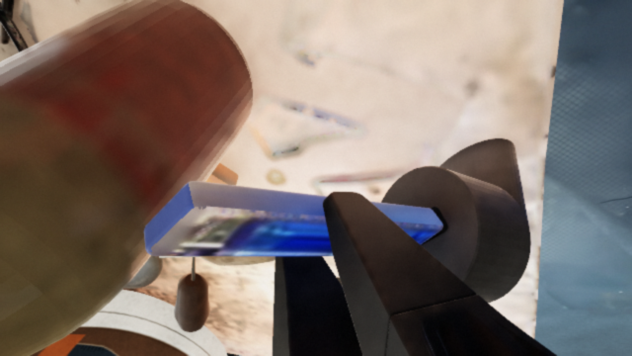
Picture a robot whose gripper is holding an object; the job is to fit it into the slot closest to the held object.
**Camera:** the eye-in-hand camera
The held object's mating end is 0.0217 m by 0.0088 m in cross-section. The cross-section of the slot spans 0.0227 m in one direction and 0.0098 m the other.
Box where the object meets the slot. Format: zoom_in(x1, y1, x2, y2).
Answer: zoom_in(190, 26, 520, 356)
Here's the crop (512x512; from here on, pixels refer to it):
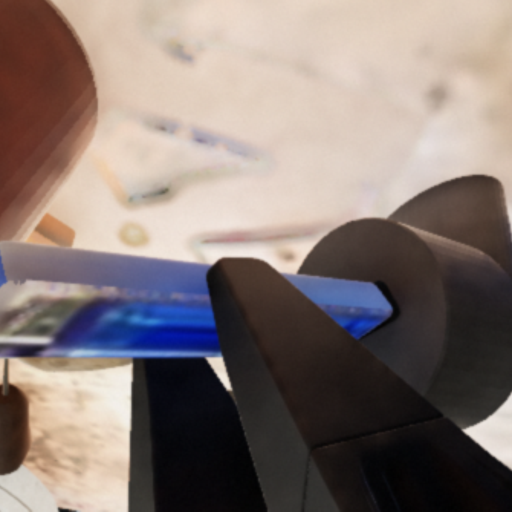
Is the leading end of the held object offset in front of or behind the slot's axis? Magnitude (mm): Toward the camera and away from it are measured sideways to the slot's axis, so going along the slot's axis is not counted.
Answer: in front, 1.9 mm
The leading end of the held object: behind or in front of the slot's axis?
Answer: in front
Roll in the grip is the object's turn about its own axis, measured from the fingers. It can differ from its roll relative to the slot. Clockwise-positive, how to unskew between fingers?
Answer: +2°
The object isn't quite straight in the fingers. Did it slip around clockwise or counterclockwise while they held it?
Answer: It slipped around counterclockwise, 2 degrees.
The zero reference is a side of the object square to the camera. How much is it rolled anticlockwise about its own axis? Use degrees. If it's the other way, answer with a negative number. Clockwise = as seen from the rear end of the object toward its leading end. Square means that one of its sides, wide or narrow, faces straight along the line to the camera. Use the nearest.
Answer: 32
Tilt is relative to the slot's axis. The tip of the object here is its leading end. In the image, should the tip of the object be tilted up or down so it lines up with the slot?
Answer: down
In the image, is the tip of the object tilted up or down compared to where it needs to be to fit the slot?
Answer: up
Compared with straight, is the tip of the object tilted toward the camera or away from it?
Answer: The tip is tilted 2° away from the camera.
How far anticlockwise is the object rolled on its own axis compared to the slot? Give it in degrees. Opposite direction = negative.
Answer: 4
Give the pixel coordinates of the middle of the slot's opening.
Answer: (354, 318)
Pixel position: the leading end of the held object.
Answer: (354, 321)
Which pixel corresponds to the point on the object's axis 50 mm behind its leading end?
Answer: (151, 310)
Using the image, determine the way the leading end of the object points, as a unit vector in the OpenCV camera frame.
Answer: [0.82, 0.12, 0.56]
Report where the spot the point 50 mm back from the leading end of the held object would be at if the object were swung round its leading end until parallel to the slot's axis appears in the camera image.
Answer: (151, 283)
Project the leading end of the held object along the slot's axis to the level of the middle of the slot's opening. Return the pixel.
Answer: (360, 322)
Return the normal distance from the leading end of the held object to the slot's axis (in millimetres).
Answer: 2.0 mm
